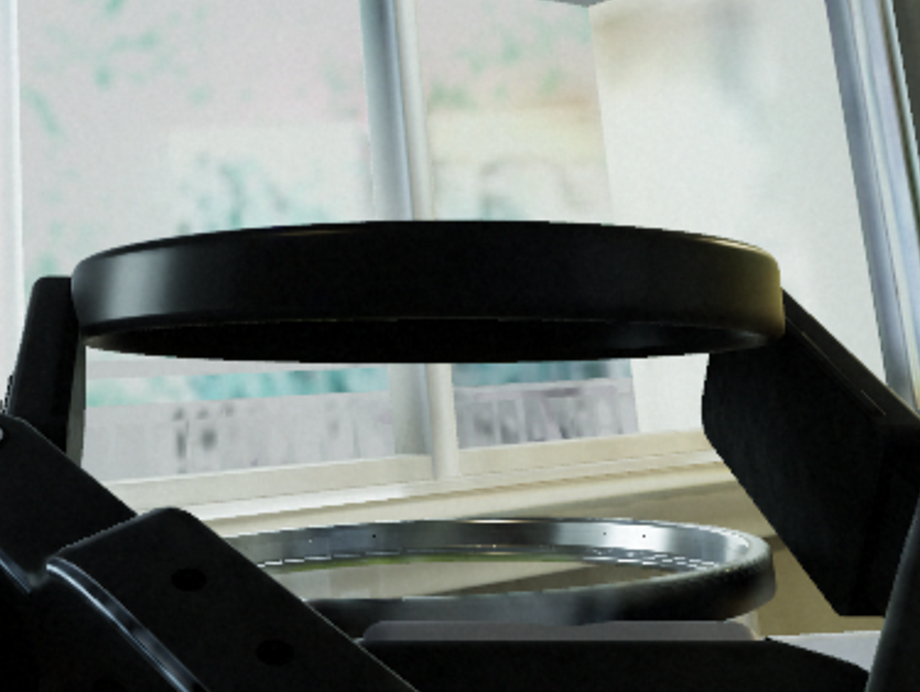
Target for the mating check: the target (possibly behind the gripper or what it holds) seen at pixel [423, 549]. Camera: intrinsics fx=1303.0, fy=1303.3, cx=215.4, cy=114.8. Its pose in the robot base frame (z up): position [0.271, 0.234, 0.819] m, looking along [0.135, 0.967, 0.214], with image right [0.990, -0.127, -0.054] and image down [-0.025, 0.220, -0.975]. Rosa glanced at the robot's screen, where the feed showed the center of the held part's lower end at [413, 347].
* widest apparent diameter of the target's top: 673 px
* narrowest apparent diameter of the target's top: 81 px
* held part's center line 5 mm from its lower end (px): [412, 304]
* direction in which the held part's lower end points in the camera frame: [-0.01, 0.97, -0.24]
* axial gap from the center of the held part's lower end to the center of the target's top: 23 mm
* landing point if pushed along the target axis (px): [431, 552]
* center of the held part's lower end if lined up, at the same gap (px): [406, 348]
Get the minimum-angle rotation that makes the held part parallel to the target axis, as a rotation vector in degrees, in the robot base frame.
[1, -4, 0]
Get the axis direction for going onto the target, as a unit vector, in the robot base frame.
[0.00, 0.00, -1.00]
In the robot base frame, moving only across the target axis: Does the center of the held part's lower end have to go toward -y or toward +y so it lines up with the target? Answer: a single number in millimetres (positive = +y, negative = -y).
+3
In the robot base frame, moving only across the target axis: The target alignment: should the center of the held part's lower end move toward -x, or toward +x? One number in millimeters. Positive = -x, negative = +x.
0
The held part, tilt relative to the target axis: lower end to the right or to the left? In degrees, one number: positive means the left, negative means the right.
+3
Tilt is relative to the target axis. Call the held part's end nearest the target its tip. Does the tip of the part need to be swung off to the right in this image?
Yes.
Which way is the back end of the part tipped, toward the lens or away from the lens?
Away from the lens
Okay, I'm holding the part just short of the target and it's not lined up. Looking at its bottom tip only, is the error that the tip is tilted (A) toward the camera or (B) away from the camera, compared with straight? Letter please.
A
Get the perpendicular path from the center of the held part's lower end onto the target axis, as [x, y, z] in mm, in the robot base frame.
[0.0, 3.3, 0.0]
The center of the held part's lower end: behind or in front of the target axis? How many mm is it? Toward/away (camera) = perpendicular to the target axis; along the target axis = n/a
Hard to tell from this view: somewhere between 6 mm in front and 5 mm behind. I'd look again from closer, or from another side.
